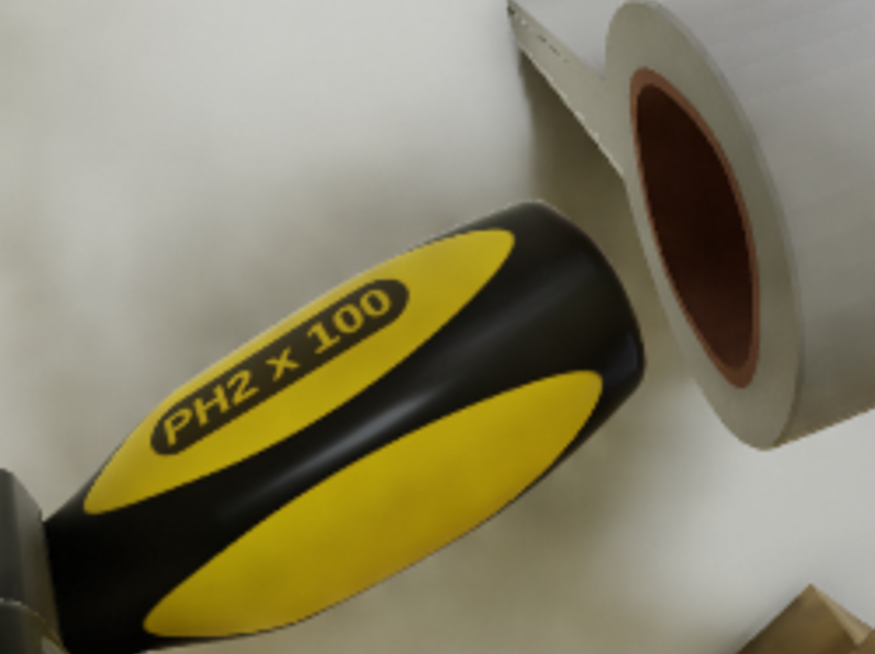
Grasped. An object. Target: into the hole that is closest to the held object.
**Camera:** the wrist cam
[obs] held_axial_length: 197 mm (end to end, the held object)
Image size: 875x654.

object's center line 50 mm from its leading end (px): (205, 523)
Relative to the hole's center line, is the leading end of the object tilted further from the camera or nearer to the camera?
further
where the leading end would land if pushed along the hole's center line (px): (714, 240)
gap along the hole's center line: 13.8 mm
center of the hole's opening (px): (692, 226)
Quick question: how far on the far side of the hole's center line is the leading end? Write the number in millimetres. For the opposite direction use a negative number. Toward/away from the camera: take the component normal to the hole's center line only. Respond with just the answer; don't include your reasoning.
-6.3
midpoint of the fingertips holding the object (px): (5, 602)
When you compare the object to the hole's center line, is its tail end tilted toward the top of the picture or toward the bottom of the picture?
down
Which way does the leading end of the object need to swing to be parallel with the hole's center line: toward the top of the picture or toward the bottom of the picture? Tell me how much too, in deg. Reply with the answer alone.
down, 15°
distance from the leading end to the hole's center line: 6.7 mm
